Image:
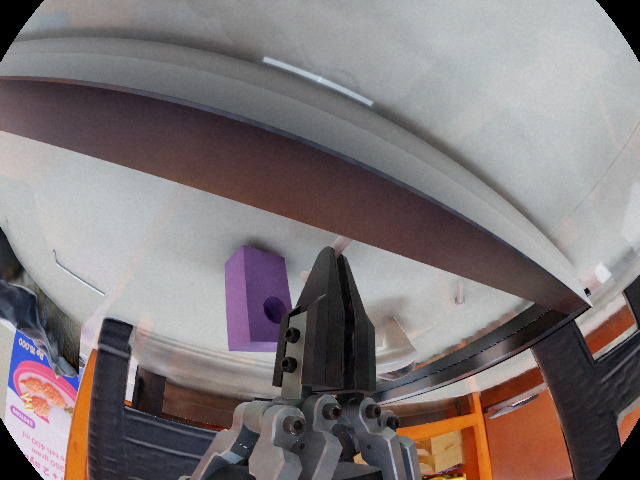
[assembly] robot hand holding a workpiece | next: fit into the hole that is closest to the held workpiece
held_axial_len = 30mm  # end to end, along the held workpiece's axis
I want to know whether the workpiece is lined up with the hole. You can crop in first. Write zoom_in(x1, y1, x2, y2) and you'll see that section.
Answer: zoom_in(210, 190, 370, 350)
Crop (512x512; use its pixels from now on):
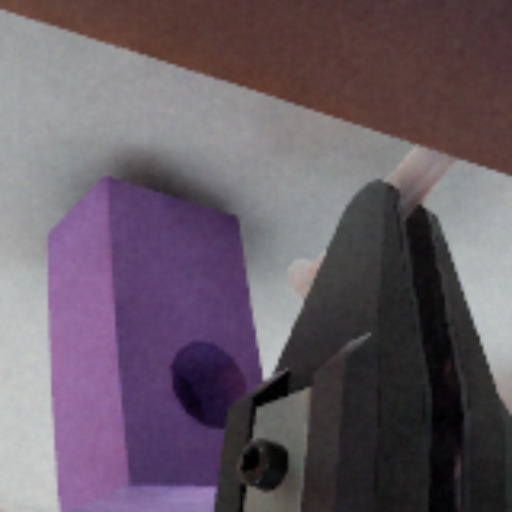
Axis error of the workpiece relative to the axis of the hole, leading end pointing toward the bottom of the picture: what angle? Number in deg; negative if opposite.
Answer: +15
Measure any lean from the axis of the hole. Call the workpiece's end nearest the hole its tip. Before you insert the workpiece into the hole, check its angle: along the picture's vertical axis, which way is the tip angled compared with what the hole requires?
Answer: Down
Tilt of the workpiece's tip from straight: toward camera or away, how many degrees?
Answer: Toward, 17°
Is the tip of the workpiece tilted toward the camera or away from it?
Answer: toward
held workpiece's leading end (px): [313, 291]
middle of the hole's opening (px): [210, 384]
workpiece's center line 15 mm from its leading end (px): [380, 217]
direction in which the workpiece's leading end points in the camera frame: [-0.64, 0.74, 0.20]
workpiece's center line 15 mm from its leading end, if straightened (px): [386, 244]
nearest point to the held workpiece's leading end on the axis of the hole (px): [324, 317]
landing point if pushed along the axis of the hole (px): [201, 361]
